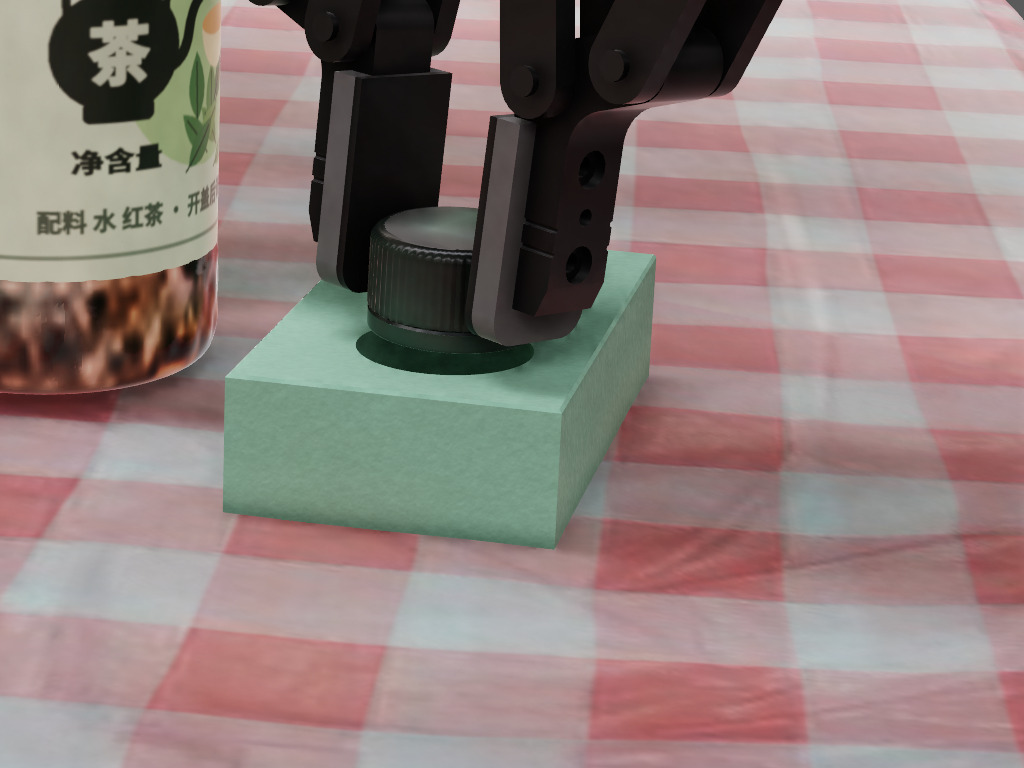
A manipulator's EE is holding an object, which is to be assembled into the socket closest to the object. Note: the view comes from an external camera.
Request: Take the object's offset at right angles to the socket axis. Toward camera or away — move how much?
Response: 1 mm toward the camera.
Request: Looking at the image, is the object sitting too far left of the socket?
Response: No
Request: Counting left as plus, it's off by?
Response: -1 mm
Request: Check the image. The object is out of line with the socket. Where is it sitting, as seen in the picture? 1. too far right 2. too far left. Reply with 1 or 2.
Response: 1
